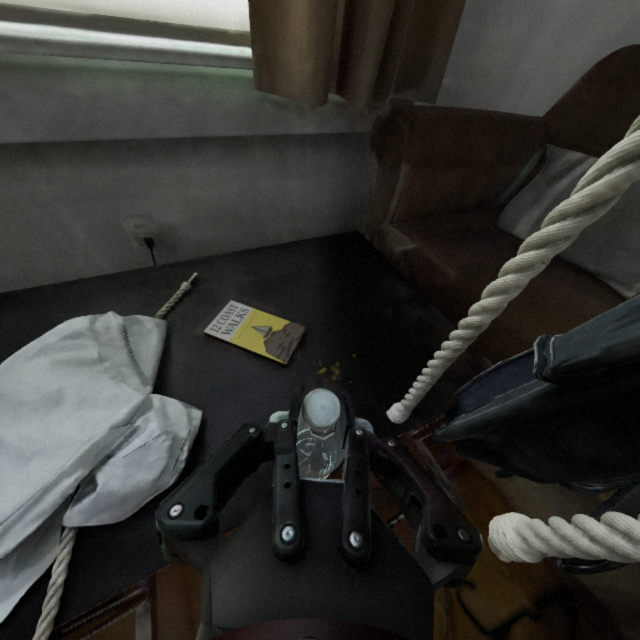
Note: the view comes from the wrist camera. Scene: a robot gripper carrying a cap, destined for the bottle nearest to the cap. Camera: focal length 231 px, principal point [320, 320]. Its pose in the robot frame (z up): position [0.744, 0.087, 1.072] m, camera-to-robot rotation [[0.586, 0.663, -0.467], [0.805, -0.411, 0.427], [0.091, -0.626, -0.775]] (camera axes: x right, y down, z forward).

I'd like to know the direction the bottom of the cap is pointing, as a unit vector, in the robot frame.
[-0.03, 0.06, -1.00]
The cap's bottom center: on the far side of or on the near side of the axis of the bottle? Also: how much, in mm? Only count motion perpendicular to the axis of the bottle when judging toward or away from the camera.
5 mm to the far side
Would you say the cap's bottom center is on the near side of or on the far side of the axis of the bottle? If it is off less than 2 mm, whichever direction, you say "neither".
far side
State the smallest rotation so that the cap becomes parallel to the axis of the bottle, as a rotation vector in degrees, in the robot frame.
[-4, -2, 0]
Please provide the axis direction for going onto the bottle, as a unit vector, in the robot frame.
[0.00, 0.00, -1.00]
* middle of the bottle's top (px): [322, 420]
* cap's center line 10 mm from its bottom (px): [321, 407]
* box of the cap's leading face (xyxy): [301, 392, 339, 431]
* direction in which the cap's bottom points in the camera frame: [-0.06, 0.58, 0.81]
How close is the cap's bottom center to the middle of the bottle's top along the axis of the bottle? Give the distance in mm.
Hard to tell from this far: roughly 0 to 10 mm. A closer look would settle it.
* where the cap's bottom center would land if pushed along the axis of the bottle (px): [320, 412]
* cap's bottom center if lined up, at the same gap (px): [323, 419]
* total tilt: 4°
